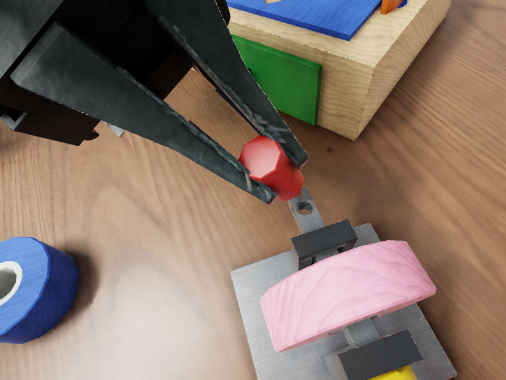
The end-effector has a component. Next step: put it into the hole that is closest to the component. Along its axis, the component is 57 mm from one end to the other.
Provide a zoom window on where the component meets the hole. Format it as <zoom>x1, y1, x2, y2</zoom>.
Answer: <zoom>240, 140, 340, 240</zoom>
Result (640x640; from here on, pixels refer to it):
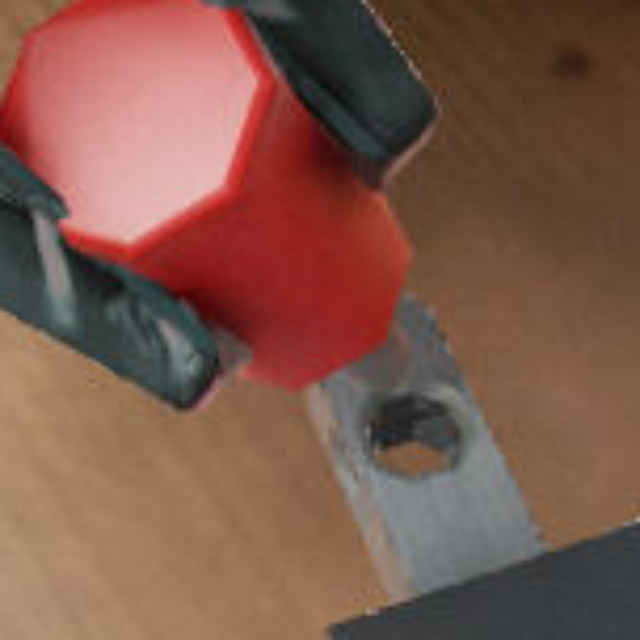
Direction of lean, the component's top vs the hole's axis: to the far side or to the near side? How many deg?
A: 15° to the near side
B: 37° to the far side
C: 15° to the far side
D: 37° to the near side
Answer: A
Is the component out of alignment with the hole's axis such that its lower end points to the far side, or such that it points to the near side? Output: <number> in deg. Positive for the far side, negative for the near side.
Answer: 15
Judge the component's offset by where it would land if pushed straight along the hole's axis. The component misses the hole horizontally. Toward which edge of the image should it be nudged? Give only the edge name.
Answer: right
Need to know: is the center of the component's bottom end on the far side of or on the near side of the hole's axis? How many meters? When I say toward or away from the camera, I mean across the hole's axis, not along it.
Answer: 0.002 m to the far side
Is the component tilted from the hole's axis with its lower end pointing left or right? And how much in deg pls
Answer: 14° right
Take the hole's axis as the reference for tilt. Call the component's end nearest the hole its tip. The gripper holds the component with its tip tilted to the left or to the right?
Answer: The tip is tilted to the right.
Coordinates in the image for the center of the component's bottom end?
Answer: (394, 375)
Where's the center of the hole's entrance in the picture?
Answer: (414, 428)
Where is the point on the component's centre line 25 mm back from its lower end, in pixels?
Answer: (302, 284)
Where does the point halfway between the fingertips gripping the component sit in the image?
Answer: (294, 269)
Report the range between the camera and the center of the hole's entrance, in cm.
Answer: 14.8 cm
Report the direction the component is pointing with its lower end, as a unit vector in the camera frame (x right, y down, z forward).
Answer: [0.39, 0.27, 0.88]
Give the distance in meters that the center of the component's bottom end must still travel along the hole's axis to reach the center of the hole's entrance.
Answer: 0.005 m
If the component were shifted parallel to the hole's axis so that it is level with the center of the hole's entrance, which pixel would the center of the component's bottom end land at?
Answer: (393, 403)
